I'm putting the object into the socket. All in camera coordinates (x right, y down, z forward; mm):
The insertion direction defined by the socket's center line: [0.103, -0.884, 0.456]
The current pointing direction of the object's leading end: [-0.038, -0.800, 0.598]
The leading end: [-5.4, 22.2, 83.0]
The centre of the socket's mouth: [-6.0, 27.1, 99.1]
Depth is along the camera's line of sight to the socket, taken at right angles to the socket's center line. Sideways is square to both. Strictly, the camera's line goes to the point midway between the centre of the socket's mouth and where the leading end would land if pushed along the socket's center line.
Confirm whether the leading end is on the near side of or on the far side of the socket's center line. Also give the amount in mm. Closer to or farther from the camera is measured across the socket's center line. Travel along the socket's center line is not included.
17 mm to the near side
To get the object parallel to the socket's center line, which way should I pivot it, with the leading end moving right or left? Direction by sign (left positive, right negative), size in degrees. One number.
-7
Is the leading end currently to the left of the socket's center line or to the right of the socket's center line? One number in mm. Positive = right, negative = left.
-1
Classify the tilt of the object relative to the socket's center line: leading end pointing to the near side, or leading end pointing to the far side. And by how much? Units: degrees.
10° to the far side
